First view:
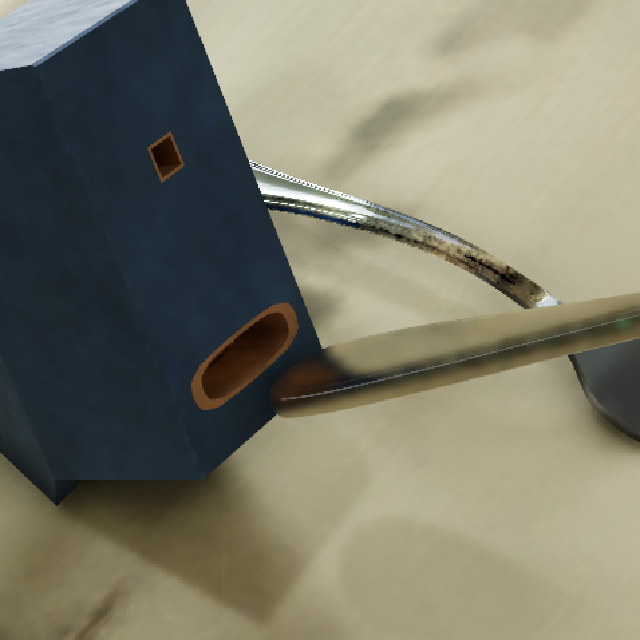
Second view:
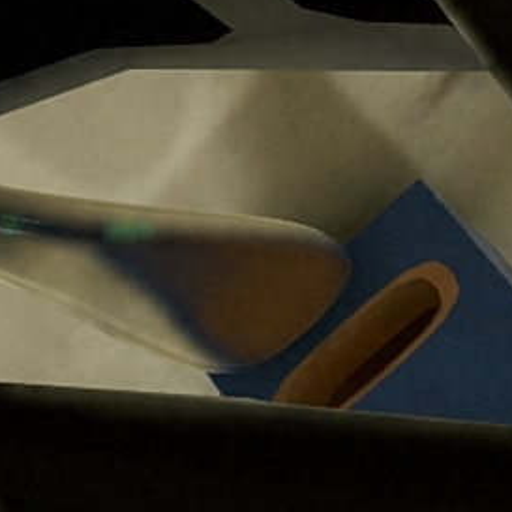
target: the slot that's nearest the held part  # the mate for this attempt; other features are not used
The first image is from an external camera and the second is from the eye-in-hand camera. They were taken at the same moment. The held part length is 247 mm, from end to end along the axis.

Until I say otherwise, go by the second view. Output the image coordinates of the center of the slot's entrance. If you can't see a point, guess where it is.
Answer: (363, 349)
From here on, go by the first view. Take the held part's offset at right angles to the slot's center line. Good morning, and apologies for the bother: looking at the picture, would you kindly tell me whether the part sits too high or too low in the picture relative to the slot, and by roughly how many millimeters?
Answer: Too low, by 5.9 mm
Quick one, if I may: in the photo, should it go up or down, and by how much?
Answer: Up, 5.9 mm
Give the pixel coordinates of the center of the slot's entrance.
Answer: (245, 355)
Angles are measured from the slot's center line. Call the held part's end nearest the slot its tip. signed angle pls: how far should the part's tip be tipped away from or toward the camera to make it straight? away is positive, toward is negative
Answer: +3°
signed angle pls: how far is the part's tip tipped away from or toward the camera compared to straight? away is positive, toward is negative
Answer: -3°
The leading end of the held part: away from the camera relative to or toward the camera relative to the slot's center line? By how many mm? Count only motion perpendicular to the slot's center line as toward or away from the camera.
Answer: 6.0 mm away
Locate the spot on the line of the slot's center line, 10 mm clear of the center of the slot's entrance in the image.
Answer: (288, 353)
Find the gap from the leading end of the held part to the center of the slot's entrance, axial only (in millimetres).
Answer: 3.0
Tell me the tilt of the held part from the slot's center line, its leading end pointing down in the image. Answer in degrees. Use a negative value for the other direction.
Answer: 8
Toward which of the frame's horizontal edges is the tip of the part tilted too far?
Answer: Toward the bottom edge
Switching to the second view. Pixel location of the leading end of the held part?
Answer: (306, 312)
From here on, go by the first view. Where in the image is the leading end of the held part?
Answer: (282, 387)
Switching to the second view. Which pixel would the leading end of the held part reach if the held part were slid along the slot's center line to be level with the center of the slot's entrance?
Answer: (314, 317)
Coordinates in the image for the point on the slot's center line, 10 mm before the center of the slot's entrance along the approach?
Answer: (337, 332)
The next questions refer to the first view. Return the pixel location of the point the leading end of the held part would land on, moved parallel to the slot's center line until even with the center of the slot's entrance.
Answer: (270, 387)
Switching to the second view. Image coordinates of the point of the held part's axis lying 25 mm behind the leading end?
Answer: (228, 293)
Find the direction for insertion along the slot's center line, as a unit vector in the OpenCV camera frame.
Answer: [0.40, 0.42, 0.81]
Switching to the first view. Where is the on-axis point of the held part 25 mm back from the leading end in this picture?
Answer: (396, 363)
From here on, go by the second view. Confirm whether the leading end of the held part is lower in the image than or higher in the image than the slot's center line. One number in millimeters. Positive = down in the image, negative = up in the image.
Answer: -5.0
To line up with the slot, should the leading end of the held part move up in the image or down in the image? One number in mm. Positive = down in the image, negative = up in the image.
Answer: 5.0
